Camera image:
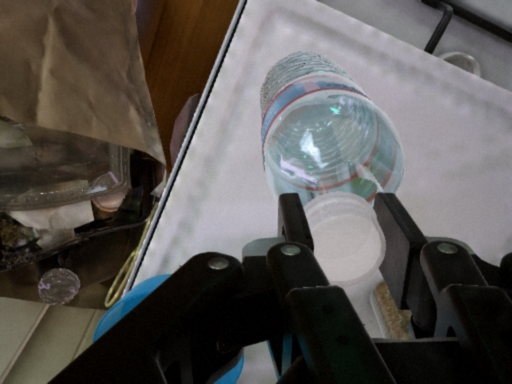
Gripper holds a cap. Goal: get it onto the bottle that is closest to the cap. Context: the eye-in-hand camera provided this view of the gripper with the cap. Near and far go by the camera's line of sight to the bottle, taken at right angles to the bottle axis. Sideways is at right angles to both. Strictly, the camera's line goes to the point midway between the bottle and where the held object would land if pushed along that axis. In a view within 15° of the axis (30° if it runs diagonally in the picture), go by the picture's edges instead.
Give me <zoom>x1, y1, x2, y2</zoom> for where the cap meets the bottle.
<zoom>220, 120, 420, 320</zoom>
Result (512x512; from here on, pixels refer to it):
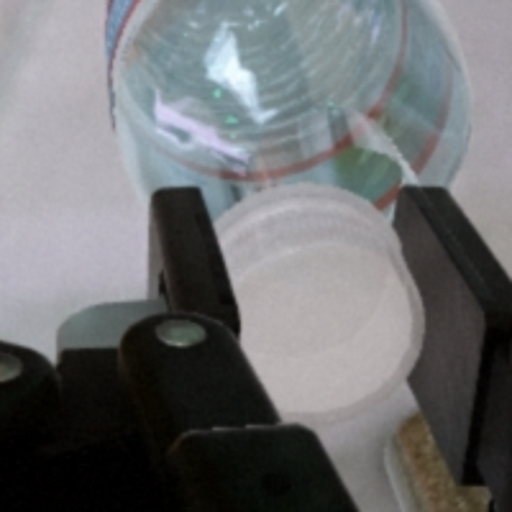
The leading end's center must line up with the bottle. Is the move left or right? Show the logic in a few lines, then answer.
Leading end at [296, 280], bottle at [344, 227]
Gap along the axis ≈ 16.4 mm
Pushed straight on, it lands at [277, 228]
Its miss has a component of 61.6 px left
Scale that way ≈ 7.06 px/mm
Offset = 61.6 / 7.06 = 8.7 mm
Answer: right
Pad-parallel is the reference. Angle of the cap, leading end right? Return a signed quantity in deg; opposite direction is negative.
0
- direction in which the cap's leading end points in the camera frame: [-0.02, -0.42, 0.91]
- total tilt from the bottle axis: 2°
